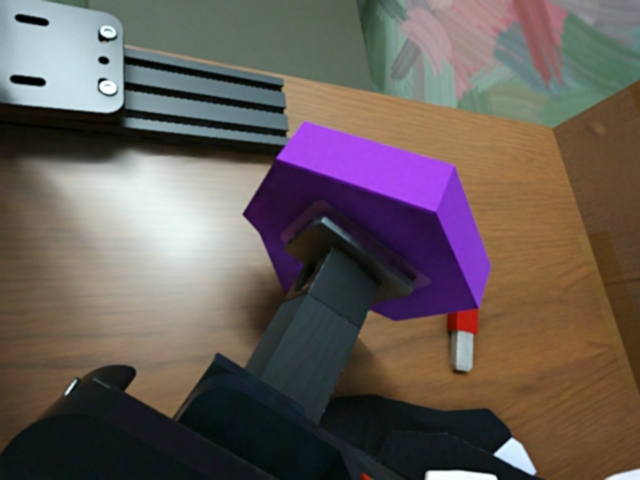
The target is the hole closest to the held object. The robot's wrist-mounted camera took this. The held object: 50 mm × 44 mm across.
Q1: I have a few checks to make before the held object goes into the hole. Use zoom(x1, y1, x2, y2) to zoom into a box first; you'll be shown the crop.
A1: zoom(170, 150, 440, 420)
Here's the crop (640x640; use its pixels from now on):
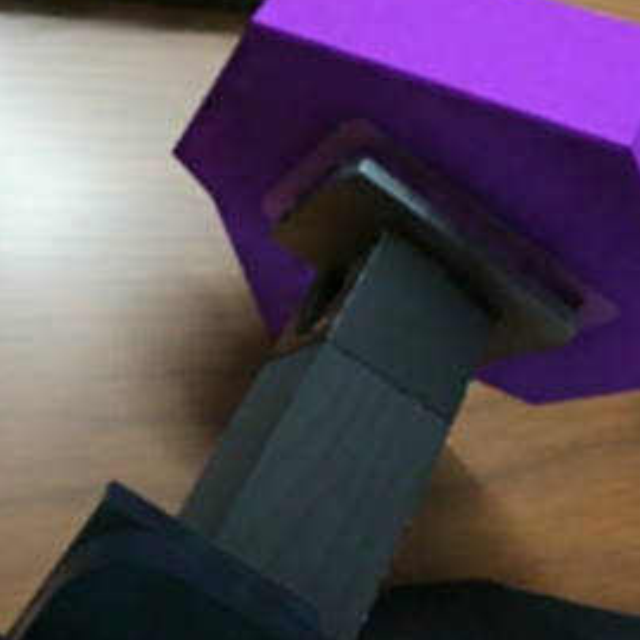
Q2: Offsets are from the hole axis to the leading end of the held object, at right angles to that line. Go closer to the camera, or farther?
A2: Farther.
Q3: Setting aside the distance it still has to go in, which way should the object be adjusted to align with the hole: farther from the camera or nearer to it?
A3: Farther
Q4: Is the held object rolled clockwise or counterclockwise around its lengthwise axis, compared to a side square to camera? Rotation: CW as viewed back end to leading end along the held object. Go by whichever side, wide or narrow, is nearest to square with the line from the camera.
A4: Clockwise
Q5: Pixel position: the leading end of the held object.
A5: [420, 261]
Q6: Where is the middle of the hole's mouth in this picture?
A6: [422, 255]
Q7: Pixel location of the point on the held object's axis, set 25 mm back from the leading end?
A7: [361, 373]
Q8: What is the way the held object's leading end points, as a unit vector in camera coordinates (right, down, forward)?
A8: [0.45, -0.77, 0.46]
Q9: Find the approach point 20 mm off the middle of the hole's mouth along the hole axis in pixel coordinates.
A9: [378, 340]
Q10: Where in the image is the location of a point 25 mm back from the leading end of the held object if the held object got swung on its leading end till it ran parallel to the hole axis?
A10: [362, 374]
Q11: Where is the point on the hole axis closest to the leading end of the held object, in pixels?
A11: [414, 271]
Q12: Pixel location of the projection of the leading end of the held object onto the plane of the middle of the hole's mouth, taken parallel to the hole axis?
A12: [428, 245]
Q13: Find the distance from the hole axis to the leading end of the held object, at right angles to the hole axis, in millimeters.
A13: 5.0
